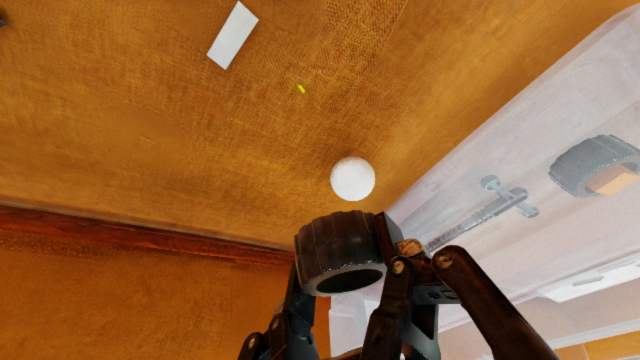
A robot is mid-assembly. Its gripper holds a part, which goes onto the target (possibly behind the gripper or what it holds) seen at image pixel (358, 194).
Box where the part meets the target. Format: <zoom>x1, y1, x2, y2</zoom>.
<zoom>270, 170, 400, 300</zoom>
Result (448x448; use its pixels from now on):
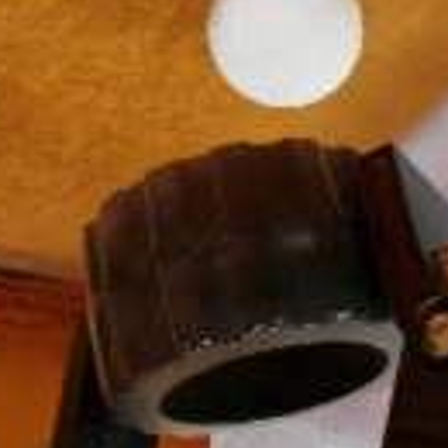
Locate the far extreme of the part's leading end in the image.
(260, 277)
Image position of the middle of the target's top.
(303, 82)
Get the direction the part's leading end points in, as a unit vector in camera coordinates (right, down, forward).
[-0.16, -0.75, 0.64]
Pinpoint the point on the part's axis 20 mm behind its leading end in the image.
(258, 320)
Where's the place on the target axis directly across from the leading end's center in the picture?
(344, 189)
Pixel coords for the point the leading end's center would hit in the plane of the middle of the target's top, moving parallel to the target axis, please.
(208, 112)
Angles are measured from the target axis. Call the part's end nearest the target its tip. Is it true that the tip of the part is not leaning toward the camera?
No
